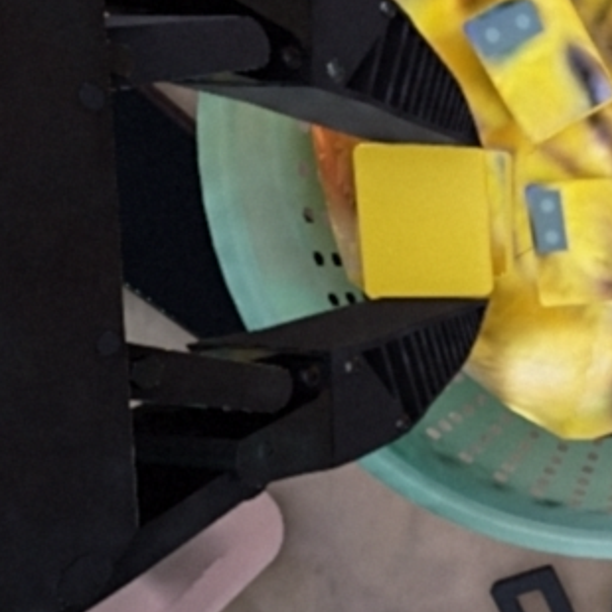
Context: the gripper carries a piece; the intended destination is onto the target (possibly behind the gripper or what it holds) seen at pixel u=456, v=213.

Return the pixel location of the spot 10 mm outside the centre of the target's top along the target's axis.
[443, 217]

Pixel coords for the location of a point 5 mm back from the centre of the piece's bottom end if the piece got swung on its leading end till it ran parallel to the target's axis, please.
[422, 224]

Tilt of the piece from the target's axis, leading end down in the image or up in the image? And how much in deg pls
Down, 4°

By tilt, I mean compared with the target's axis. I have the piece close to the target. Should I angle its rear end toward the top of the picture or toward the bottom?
Bottom

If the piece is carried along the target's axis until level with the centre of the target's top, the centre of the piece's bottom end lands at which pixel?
[467, 210]

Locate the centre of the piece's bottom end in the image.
[429, 221]

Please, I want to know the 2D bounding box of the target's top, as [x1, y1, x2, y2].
[401, 145, 507, 278]

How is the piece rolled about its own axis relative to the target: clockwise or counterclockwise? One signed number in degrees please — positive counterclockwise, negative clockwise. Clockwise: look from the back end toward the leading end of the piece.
4

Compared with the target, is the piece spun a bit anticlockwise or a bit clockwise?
anticlockwise

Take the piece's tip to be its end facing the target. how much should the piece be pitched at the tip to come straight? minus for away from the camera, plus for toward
+9°

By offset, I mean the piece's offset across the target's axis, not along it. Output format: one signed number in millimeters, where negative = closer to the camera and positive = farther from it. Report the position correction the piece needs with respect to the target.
3.7

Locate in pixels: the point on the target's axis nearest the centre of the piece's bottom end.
[417, 225]

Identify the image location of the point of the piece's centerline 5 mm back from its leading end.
[424, 222]
